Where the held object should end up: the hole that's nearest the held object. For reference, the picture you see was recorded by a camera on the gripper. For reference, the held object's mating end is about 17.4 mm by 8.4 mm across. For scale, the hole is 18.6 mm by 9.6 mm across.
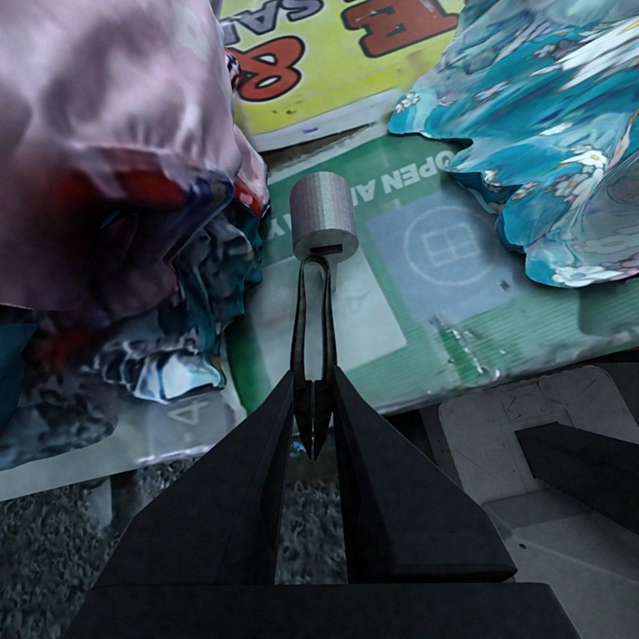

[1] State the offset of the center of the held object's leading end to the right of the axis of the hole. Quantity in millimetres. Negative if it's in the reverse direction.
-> -7.1
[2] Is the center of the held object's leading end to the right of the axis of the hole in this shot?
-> no
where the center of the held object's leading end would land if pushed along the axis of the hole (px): [314, 253]
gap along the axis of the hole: 1.9 mm
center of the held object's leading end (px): [314, 256]
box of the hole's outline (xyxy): [308, 243, 342, 257]
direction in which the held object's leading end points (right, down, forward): [0.00, -0.97, 0.23]
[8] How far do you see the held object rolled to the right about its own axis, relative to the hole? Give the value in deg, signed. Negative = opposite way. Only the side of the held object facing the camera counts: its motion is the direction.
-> 17
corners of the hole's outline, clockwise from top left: [308, 248], [342, 243], [342, 252], [311, 257]
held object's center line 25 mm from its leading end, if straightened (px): [318, 297]
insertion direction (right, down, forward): [-0.09, -0.97, 0.23]
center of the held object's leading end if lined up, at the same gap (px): [326, 253]
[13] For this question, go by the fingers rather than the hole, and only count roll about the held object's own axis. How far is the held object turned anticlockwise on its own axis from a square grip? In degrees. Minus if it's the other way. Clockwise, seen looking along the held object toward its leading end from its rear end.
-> -10
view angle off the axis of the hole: 59 deg
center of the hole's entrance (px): [326, 250]
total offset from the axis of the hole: 7.3 mm
